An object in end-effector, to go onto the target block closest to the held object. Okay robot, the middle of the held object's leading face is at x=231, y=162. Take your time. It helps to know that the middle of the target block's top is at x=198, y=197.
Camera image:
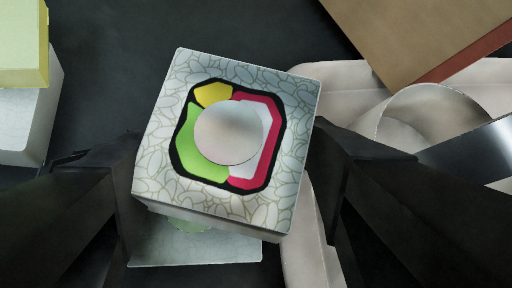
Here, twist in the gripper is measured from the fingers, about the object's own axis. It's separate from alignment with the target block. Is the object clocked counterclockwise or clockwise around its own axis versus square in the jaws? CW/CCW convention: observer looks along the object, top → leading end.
Clockwise
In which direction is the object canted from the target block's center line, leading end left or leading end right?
Right
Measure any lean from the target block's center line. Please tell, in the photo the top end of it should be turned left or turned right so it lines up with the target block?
right
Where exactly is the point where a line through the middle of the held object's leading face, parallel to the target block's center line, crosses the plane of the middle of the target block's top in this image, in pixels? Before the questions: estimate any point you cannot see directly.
x=226, y=167
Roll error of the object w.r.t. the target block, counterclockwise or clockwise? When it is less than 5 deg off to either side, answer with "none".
Clockwise
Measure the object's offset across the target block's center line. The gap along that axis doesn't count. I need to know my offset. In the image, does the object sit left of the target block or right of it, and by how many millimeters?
Right of it, 8.1 mm
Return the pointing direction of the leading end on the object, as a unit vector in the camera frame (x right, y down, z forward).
[-0.04, 0.34, 0.94]
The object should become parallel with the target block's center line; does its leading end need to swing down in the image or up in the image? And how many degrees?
3 deg up
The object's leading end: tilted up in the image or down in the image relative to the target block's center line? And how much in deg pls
3 deg down
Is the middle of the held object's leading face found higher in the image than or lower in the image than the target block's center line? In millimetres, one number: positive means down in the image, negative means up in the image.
-9.5
